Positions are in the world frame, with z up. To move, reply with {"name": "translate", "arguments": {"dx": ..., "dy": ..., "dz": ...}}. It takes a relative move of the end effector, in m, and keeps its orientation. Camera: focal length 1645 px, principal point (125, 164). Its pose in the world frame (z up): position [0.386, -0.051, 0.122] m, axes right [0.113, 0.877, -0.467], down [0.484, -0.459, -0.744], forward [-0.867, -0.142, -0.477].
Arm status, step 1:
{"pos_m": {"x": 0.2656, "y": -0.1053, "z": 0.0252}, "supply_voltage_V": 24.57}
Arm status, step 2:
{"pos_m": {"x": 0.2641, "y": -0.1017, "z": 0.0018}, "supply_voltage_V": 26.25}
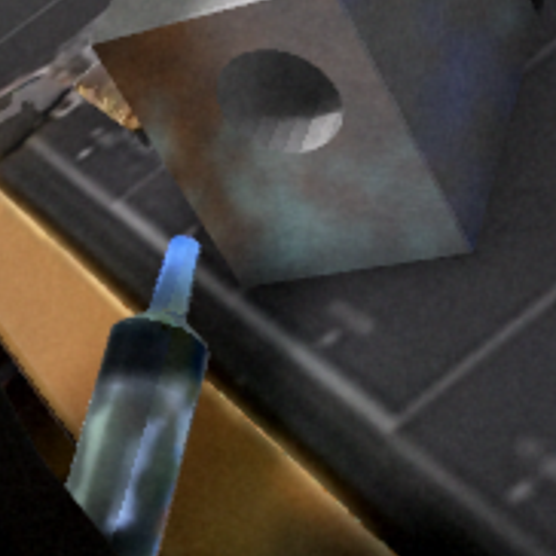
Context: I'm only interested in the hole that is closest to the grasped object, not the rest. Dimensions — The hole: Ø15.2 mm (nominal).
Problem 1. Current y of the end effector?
-0.1017 m

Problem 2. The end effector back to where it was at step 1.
{"name": "translate", "arguments": {"dx": 0.0015, "dy": -0.0036, "dz": 0.0234}}

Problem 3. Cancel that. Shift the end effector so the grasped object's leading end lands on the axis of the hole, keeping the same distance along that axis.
{"name": "translate", "arguments": {"dx": 0.0042, "dy": 0.0074, "dz": 0.0041}}
